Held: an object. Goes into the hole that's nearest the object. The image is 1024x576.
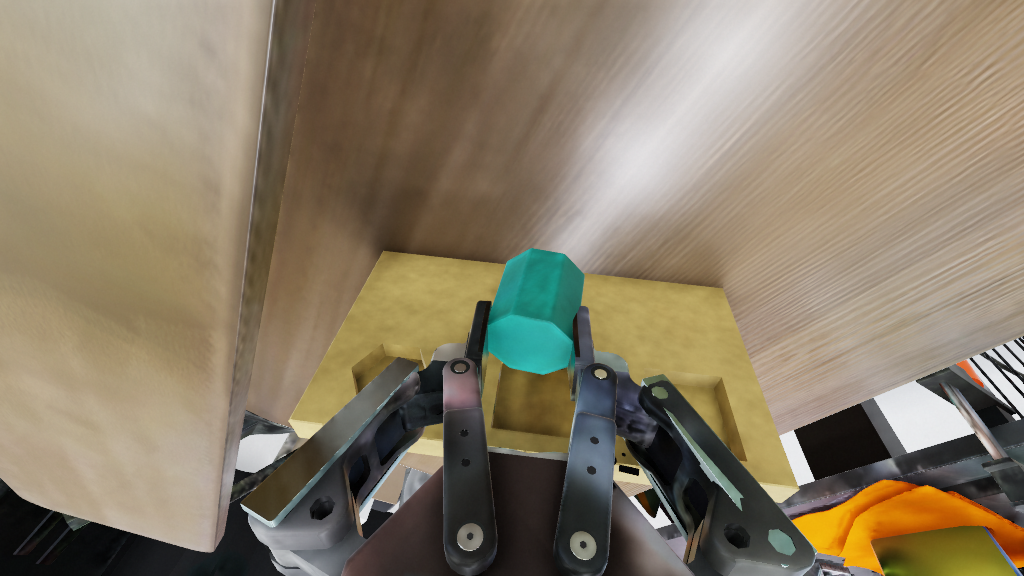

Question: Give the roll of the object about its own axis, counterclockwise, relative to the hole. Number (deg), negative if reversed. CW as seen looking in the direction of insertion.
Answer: -5

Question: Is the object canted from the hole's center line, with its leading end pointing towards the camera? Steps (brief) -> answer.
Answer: Leading end at (534, 336)
30 mm back along its center line: (539, 293)
If it were straight, that would be at (539, 291)
The difference has a component of 2.3 px towards the camera
At about 1.6 px/mm, that's 2.3 / 1.6 = 1.4 mm
Its back end leans asin(1.4 / 30) = 3° that way, so its leading end points away from the camera
So: no

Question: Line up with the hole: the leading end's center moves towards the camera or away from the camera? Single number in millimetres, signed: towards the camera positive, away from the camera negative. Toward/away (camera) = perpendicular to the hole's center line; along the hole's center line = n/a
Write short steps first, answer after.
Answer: Leading end at (534, 336), hole at (537, 391)
Gap along the axis ≈ 20.4 mm
Pushed straight in, it lands at (530, 361)
Its miss has a component of 28.1 px away from the camera
Scale that way ≈ 1.67 px/mm
Offset = 28.1 / 1.67 = 16.8 mm
So: 16.8

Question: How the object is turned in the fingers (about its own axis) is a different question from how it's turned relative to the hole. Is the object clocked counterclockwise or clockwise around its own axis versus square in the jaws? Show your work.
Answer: Across its leading end, its midline runs from (515, 332) to (553, 339)
Square in the fingers, that would run from (514, 334) to (553, 337)
So it's rolled about 8° clockwise
So: clockwise

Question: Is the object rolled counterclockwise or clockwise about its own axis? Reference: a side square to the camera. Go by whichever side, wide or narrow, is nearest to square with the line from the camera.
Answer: clockwise

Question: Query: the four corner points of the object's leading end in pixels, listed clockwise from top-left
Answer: (523, 301), (558, 308), (546, 375), (506, 367)

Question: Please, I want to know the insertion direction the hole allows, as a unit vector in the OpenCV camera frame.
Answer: [-0.05, 0.73, 0.69]

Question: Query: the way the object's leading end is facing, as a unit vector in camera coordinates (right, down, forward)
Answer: [-0.04, 0.69, 0.72]

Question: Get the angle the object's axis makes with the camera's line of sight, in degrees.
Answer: 38

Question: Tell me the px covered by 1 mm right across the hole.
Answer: 2.1

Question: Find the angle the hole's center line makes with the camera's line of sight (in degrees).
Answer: 33
